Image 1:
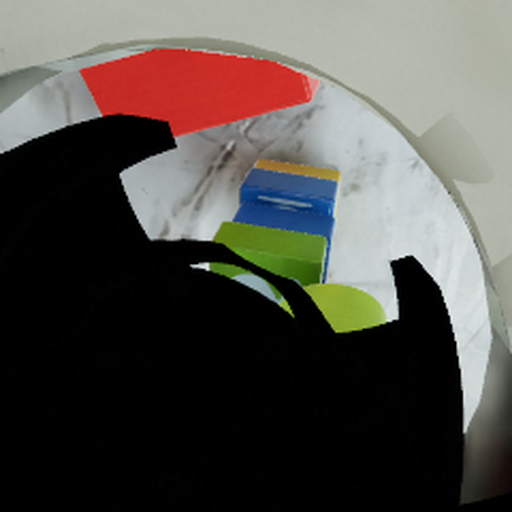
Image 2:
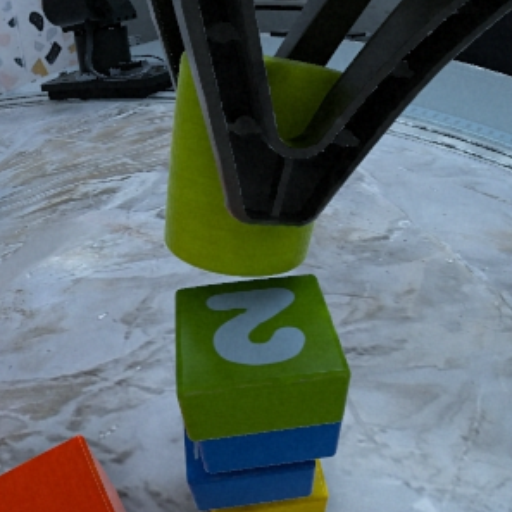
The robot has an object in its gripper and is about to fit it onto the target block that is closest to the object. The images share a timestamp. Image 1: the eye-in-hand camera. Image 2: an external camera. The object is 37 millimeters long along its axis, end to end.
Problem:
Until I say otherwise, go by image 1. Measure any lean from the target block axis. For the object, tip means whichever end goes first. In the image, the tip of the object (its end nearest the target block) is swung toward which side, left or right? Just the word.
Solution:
left

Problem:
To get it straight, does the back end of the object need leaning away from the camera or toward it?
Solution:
Toward the camera

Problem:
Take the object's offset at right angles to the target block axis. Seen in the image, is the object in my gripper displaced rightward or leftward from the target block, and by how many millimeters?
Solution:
Rightward, 18 mm

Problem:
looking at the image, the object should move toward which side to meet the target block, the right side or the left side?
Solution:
the left side
